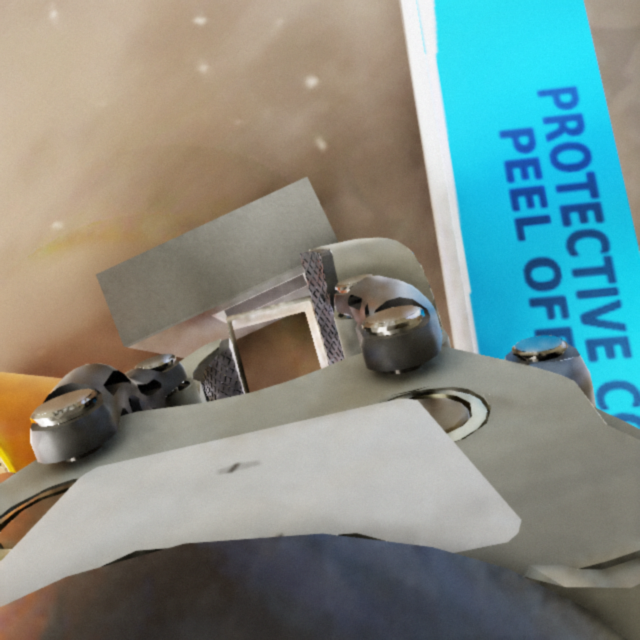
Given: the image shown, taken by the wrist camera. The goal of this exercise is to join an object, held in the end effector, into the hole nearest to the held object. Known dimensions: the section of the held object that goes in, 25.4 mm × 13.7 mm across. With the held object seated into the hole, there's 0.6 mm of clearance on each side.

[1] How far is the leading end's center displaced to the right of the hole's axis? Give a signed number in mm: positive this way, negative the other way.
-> 0.0
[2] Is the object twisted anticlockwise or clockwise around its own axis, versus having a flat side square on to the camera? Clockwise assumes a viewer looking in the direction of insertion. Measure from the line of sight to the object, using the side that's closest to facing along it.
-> clockwise
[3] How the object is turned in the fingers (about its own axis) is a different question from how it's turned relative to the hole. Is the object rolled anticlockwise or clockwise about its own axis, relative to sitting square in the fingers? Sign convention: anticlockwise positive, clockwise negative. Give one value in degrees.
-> -10
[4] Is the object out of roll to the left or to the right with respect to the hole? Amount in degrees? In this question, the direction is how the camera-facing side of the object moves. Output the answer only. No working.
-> right, 12°
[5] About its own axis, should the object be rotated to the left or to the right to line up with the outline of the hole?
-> left
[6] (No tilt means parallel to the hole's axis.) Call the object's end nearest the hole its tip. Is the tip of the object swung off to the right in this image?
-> Yes.
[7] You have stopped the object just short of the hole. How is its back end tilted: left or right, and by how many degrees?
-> Left, 8°
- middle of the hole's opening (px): (263, 298)
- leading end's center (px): (269, 311)
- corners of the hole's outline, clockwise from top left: (215, 314), (302, 274), (307, 285), (228, 321)
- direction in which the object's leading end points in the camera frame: [-0.28, -0.94, 0.17]
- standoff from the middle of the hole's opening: 4.0 mm
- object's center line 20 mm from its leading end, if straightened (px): (297, 373)
